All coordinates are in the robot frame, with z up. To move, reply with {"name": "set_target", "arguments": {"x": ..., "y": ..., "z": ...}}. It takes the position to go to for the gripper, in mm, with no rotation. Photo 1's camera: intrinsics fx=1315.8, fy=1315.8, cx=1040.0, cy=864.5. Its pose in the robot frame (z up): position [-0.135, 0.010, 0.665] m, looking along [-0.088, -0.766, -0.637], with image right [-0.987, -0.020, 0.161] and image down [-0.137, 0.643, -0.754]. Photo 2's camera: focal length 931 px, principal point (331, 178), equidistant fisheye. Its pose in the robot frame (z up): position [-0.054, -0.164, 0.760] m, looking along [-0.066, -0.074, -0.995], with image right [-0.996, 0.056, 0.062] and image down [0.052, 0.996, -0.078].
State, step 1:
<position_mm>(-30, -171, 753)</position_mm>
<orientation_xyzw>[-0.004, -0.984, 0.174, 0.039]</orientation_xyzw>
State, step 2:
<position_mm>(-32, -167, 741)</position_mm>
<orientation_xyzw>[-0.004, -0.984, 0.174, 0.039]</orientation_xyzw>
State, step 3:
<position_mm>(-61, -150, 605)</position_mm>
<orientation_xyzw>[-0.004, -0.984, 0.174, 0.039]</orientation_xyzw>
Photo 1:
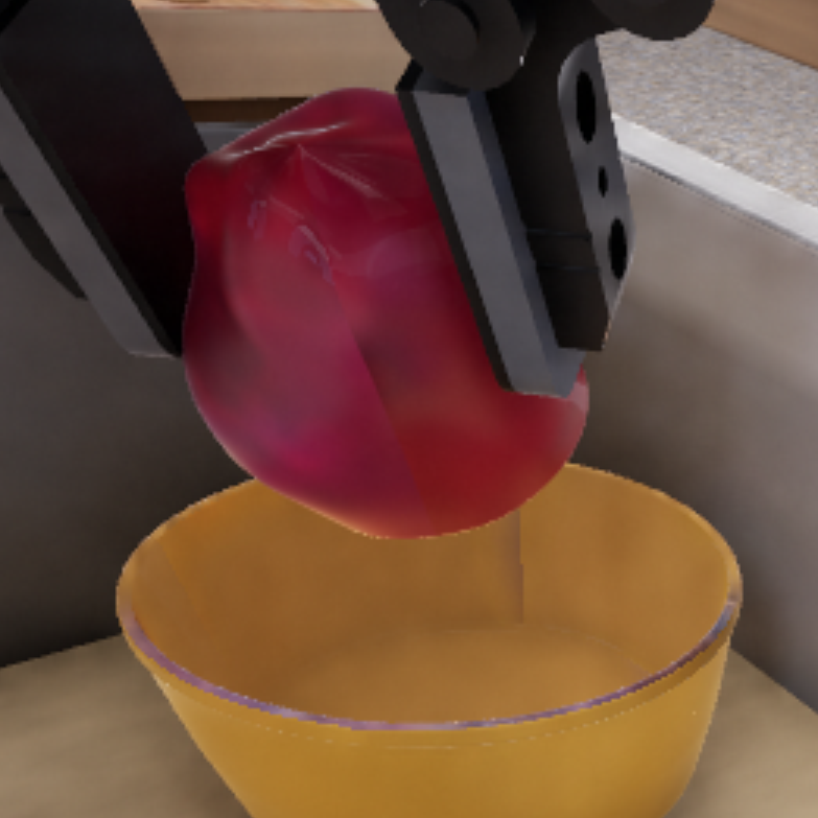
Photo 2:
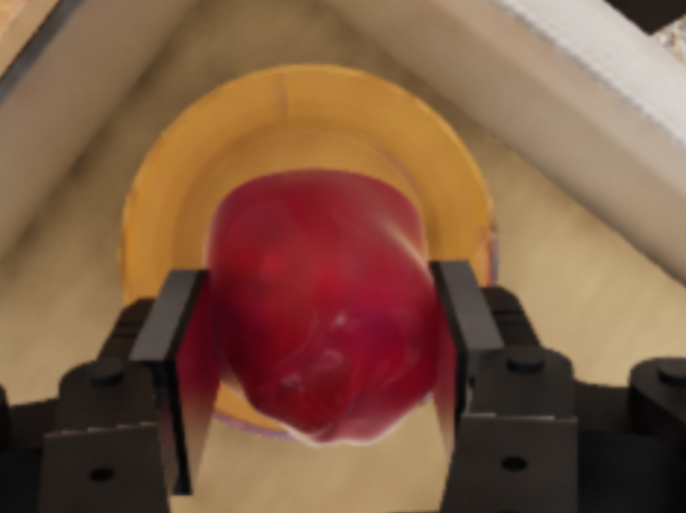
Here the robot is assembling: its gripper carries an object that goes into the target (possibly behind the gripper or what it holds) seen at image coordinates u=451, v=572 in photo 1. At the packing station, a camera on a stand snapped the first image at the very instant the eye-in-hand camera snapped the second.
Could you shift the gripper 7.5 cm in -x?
{"name": "set_target", "arguments": {"x": -136, "y": -150, "z": 605}}

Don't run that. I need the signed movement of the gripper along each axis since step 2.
(-29, 17, -136)

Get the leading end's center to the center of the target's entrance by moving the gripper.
{"name": "set_target", "arguments": {"x": -62, "y": -151, "z": 579}}
